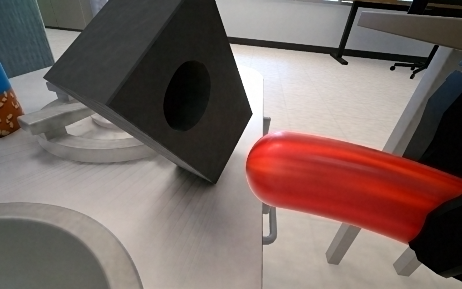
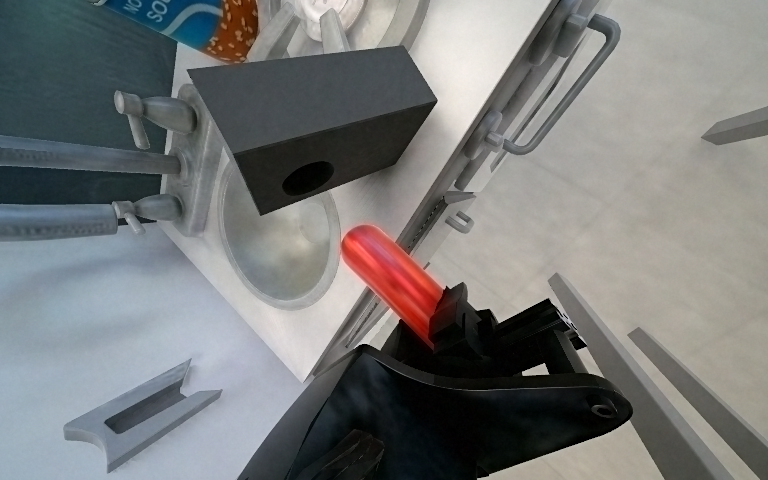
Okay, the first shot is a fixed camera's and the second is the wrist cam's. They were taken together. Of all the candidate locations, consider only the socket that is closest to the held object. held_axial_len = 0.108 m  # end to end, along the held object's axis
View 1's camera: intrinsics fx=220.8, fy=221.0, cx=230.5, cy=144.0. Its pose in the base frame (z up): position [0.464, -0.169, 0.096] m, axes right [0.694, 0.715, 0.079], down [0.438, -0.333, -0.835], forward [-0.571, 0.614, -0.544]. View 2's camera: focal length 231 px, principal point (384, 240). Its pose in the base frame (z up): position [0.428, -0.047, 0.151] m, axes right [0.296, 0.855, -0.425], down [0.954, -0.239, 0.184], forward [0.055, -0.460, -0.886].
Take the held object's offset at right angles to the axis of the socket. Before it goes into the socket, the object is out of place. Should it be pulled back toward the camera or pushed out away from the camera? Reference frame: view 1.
Pulled back
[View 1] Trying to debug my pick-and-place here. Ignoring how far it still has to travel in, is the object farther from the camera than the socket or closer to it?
Farther
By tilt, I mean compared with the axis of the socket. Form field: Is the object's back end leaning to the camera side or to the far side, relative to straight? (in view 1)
The back end leans 15° to the far side.
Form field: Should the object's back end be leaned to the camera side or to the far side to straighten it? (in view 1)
The back end should be leaned 15° to the camera side.
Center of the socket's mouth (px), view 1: (190, 97)
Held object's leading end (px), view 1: (248, 154)
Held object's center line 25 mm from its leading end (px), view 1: (317, 181)
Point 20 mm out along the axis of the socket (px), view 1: (234, 111)
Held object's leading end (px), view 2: (348, 232)
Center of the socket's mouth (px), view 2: (309, 179)
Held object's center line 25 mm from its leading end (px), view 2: (382, 265)
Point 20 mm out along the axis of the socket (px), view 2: (329, 215)
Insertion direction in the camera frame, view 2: [-0.50, -0.86, 0.06]
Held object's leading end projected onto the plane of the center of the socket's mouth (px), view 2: (321, 184)
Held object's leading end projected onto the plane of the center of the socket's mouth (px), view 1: (184, 128)
